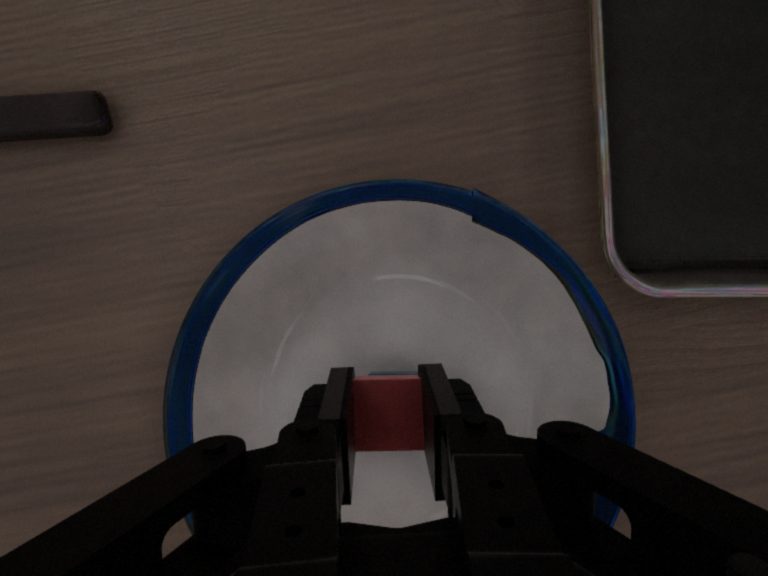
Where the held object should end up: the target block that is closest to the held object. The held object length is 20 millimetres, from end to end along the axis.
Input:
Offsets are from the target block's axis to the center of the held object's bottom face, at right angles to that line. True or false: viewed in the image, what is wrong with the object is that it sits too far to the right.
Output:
False

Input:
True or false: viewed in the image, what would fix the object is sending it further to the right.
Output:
True
